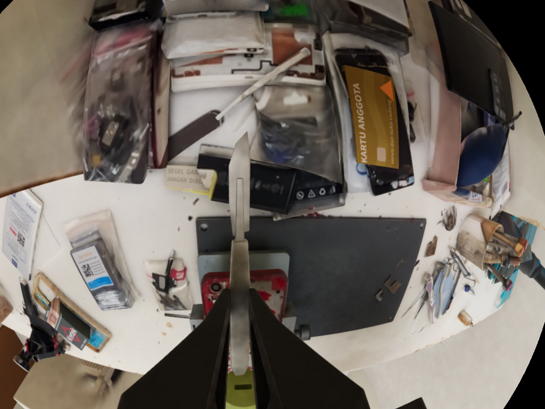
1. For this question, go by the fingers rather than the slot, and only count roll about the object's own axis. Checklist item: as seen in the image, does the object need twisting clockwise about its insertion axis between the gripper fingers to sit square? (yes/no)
Yes
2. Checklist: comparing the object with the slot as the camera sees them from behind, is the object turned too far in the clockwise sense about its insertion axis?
No
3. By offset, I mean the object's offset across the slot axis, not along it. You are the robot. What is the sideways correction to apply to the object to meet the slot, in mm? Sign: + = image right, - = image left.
+2.6 mm
